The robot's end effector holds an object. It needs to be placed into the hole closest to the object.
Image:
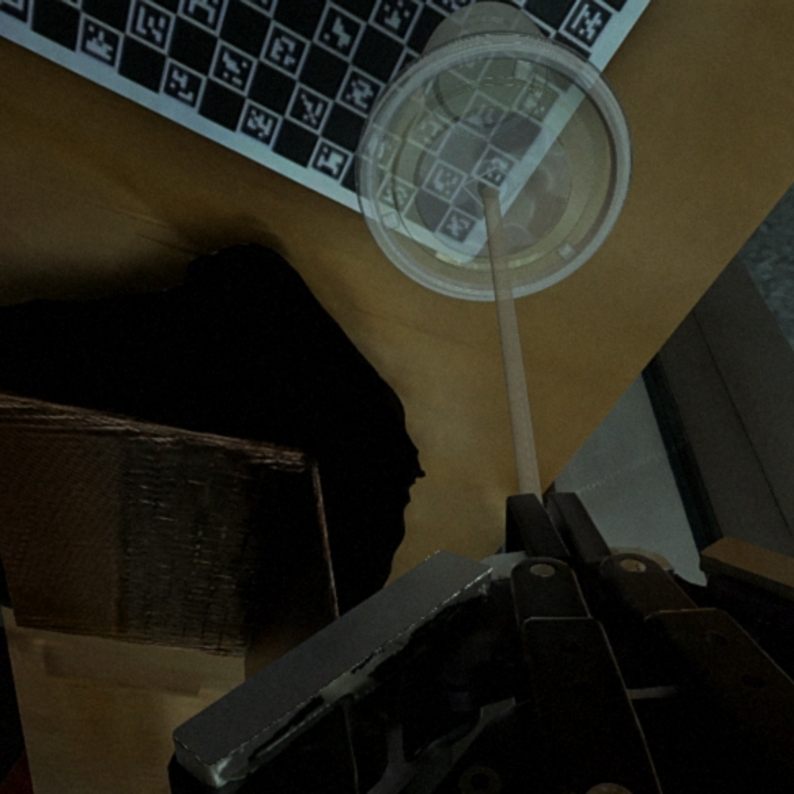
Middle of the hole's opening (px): [489, 191]
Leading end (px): [489, 192]
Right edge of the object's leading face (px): [498, 191]
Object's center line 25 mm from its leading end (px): [496, 240]
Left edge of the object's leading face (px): [481, 194]
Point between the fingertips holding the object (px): [539, 529]
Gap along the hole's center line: 1.3 mm
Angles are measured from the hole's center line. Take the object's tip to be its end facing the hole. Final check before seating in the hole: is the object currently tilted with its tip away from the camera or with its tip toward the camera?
It is tilted with its tip 13° toward the camera.
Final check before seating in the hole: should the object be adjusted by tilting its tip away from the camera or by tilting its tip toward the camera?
It should be adjusted by tilting its tip 13° away from the camera.
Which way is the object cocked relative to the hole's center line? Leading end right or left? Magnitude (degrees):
0°
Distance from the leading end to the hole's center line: 0.2 mm
